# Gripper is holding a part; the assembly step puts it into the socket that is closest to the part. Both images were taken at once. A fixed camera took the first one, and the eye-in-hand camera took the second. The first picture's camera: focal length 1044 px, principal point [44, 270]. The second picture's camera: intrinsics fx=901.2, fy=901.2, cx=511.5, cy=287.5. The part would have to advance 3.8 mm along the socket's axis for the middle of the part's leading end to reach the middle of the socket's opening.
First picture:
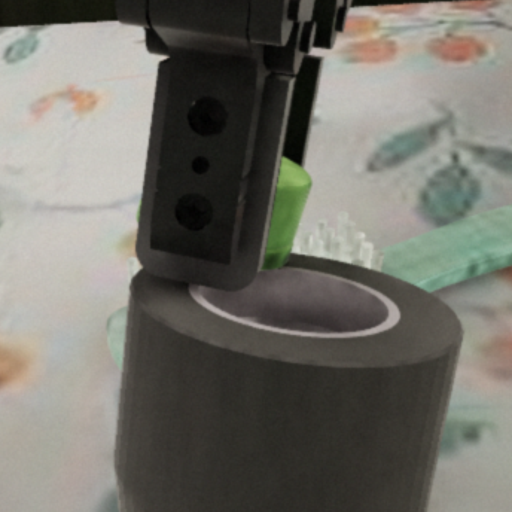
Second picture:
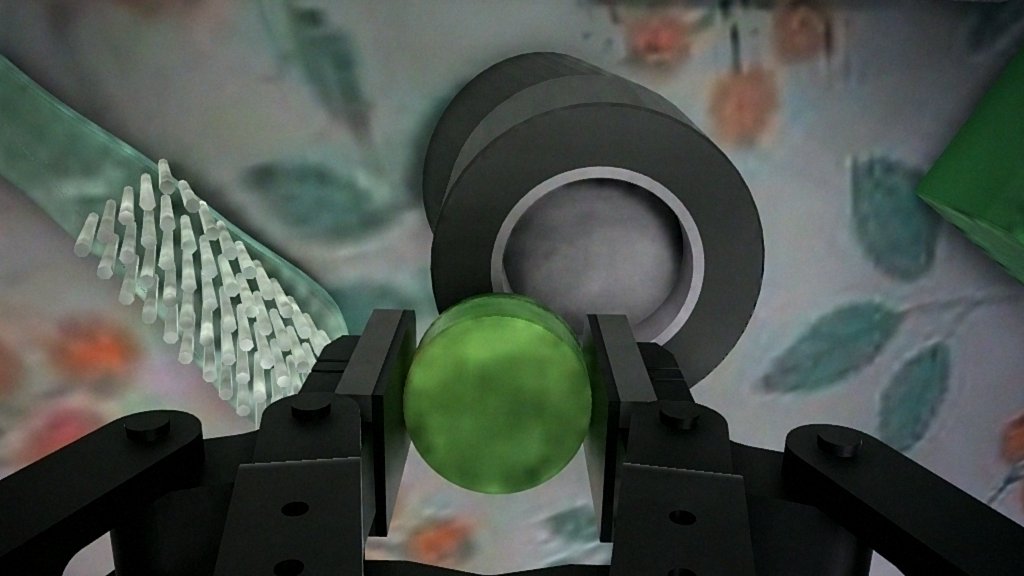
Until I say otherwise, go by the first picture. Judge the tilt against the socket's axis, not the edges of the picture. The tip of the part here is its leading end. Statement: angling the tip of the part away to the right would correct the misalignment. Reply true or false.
true
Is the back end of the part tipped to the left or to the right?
right
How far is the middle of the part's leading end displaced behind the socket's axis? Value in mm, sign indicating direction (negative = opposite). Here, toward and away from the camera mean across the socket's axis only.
19.0
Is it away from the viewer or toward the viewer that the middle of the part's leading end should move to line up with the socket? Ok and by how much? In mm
19.0 mm toward
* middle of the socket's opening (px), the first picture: [292, 297]
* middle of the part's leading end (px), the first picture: [211, 237]
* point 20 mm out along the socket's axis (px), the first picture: [308, 187]
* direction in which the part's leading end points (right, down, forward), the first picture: [-0.23, 0.90, 0.37]
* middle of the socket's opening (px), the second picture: [597, 271]
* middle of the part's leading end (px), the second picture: [499, 377]
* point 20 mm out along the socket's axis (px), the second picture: [608, 315]
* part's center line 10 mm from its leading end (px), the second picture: [498, 394]
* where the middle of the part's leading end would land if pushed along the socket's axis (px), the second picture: [500, 368]
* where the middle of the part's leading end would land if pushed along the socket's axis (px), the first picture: [208, 255]
